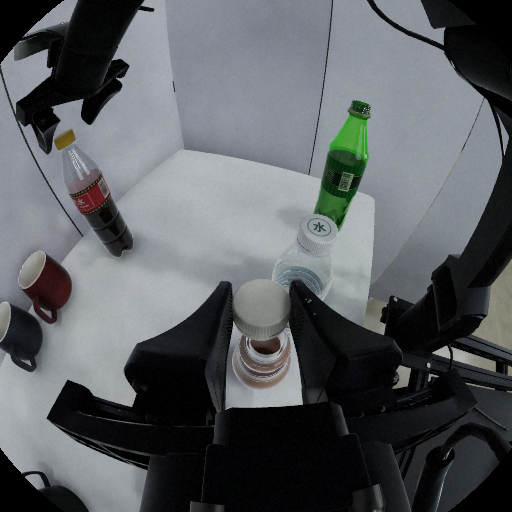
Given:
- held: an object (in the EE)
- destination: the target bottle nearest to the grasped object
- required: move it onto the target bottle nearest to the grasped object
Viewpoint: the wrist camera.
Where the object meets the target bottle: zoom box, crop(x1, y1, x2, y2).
crop(200, 270, 310, 380)
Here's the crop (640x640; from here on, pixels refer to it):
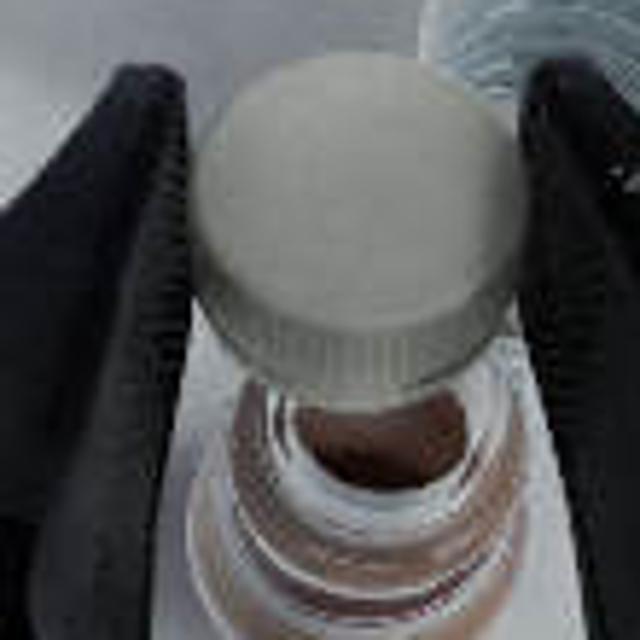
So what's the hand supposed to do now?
Tilt the object's rear end 2° to the right and 10° nearer to the camera, pivoting on its leading end. Move the object 5.3 mm to the right and 9.6 mm nearer to the camera. Then guide it straight on.
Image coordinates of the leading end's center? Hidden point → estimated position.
[354, 267]
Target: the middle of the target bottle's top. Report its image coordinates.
[389, 394]
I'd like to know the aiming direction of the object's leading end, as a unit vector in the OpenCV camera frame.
[0.00, 0.72, 0.69]
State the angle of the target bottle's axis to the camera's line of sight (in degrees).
15°
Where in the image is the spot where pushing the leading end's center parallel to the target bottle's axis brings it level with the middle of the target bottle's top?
[351, 302]
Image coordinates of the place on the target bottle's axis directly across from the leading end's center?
[395, 365]
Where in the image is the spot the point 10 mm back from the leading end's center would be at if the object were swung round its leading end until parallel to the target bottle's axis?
[358, 229]
